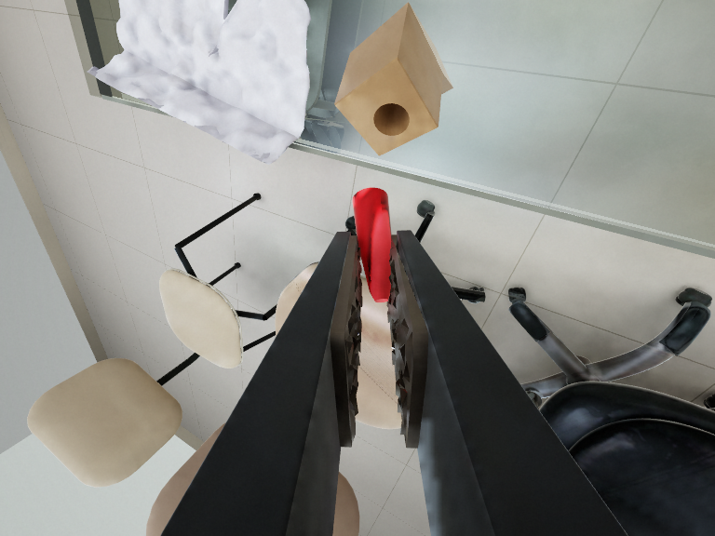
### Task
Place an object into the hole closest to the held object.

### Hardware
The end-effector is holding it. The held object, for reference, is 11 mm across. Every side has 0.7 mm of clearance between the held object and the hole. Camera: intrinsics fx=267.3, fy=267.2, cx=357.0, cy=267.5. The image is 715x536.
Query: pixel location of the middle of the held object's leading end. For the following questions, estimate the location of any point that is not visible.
[370, 199]
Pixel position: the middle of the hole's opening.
[391, 120]
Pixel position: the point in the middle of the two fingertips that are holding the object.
[374, 273]
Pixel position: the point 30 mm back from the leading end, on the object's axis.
[380, 292]
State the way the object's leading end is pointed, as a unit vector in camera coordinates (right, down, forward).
[-0.07, -0.91, 0.40]
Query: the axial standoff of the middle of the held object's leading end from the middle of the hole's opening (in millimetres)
33 mm
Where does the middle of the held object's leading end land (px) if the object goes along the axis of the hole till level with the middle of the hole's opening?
[385, 124]
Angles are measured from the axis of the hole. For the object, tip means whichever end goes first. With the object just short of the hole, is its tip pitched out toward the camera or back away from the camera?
Back away from the camera
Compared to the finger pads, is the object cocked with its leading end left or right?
Left
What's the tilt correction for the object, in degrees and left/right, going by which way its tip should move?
14° right
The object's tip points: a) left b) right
a
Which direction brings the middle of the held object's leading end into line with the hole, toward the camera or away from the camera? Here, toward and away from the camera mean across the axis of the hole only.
Toward
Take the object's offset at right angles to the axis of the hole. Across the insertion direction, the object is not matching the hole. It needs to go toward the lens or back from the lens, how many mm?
Toward the lens, 2 mm.
